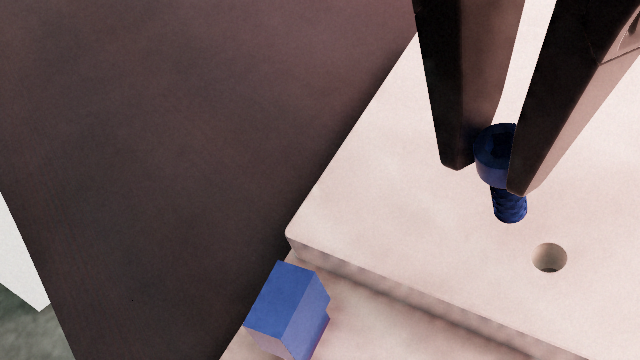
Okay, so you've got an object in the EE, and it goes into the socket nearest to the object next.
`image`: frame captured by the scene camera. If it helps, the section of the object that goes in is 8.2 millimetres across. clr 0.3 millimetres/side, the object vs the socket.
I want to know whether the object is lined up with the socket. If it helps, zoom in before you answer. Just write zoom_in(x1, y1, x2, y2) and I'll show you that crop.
zoom_in(420, 130, 610, 320)
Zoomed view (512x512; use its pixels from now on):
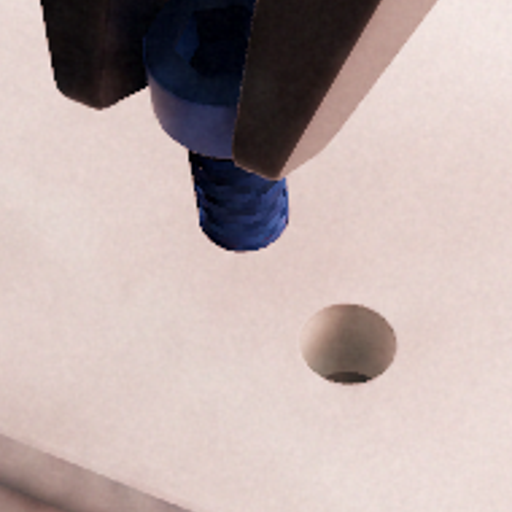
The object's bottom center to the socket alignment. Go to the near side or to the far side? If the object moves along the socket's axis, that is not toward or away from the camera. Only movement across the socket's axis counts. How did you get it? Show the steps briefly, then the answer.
Bottom at (244, 217), socket at (347, 342)
Gap along the axis ≈ 20.7 mm
Pushed straight in, it lands at (254, 329)
Its miss has a component of 14.5 px to the far side
Scale that way ≈ 8.72 px/mm
Offset = 14.5 / 8.72 = 1.7 mm
Final answer: near side
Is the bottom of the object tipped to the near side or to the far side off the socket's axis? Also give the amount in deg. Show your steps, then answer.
Bottom at (244, 217)
20 mm back along its center line: (231, 96)
If it were straight, that would be at (232, 86)
The difference has a component of 9.7 px to the near side
At about 9.48 px/mm, that's 9.7 / 9.48 = 1.0 mm
Its top leans asin(1.0 / 20) = 3° that way, so its bottom points to the far side
Final answer: 3 degrees to the far side
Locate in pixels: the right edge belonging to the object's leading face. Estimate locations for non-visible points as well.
(290, 215)
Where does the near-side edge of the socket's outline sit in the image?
(350, 383)
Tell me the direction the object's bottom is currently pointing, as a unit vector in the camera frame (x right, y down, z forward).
[0.27, 0.54, 0.79]
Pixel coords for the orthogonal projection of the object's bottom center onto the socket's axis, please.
(345, 229)
